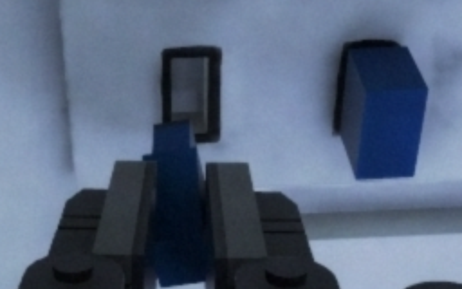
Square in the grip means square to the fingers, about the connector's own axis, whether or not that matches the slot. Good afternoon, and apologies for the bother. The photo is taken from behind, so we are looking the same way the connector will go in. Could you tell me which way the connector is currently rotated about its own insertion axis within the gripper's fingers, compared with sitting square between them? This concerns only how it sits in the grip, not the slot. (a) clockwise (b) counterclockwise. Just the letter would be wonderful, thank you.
b

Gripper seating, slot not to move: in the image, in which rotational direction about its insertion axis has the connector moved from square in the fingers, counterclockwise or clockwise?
Counterclockwise

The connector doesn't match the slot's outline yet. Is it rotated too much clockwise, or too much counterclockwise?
It's rotated too much counterclockwise.

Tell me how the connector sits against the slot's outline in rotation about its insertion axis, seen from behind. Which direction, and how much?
Counterclockwise, 11 degrees

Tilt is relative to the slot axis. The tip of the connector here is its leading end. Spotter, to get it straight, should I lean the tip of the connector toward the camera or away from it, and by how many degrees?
Toward the camera, 2°

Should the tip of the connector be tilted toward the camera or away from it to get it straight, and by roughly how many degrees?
Toward the camera, 2°

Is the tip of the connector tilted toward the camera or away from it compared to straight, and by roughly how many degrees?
Away from the camera, 2°

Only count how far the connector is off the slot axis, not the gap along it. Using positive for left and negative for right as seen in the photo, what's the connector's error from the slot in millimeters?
+3.0 mm

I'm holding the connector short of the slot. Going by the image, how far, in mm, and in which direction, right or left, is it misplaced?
3.0 mm, left

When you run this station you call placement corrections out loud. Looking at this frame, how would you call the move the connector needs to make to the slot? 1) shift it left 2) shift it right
2

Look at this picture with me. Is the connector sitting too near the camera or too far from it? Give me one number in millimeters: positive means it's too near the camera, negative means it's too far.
+3.3 mm

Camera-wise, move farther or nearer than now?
Farther

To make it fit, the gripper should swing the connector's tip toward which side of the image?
Left

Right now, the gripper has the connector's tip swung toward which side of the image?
Right
